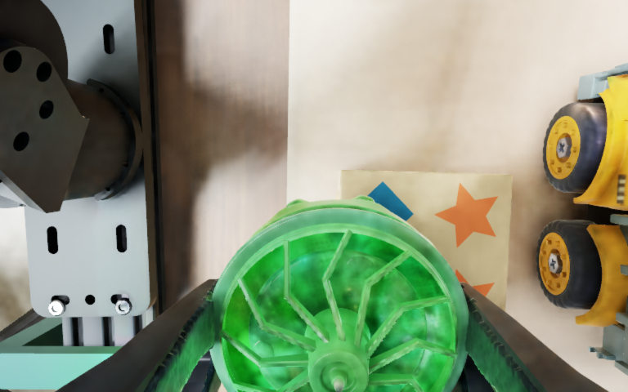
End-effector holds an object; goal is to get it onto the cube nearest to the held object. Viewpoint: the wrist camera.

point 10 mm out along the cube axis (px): (431, 264)
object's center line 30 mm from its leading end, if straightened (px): (337, 339)
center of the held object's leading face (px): (335, 291)
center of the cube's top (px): (423, 257)
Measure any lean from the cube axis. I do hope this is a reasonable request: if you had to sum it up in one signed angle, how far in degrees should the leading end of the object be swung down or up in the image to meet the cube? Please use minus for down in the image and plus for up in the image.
-8.3°
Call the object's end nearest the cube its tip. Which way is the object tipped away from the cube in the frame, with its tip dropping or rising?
rising
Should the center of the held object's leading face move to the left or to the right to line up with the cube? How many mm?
right, 25.5 mm
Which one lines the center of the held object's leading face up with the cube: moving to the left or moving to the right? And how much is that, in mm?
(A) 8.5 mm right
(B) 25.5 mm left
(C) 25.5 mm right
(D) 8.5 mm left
C
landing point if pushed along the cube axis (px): (334, 270)
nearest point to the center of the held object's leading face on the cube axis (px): (442, 275)
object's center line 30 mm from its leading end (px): (338, 363)
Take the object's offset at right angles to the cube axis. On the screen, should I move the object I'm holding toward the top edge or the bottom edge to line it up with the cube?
top
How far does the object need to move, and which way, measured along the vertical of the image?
4.1 mm toward the top
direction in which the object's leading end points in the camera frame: [0.04, -0.21, 0.98]
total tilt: 8.3 degrees
